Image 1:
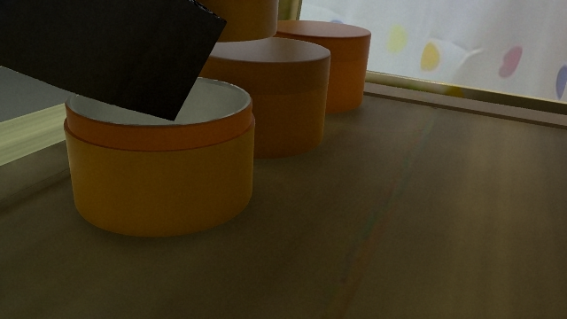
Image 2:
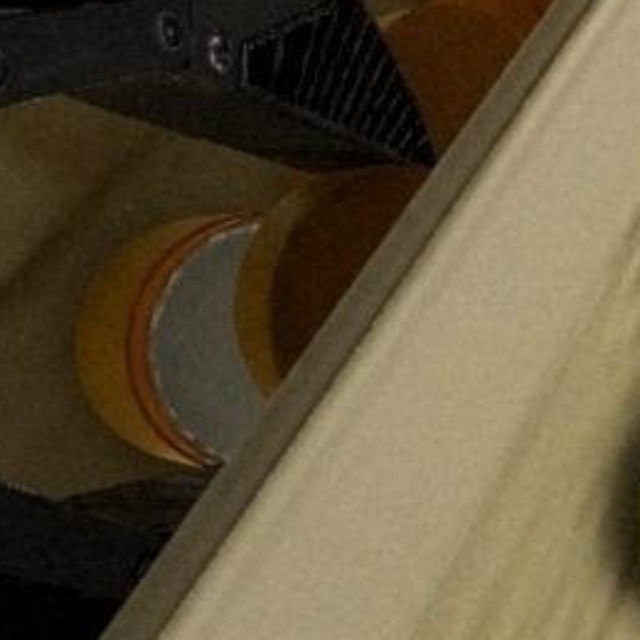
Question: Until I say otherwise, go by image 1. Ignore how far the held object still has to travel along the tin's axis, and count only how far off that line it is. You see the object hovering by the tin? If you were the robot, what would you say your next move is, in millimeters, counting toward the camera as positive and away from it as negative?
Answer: +7.5 mm
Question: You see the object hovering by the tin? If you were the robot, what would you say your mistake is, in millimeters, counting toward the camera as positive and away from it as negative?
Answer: -7.5 mm
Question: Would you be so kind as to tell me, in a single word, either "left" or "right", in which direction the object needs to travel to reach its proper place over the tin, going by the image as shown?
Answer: left
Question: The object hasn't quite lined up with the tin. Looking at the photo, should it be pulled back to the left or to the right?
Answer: It should be pulled back to the left.
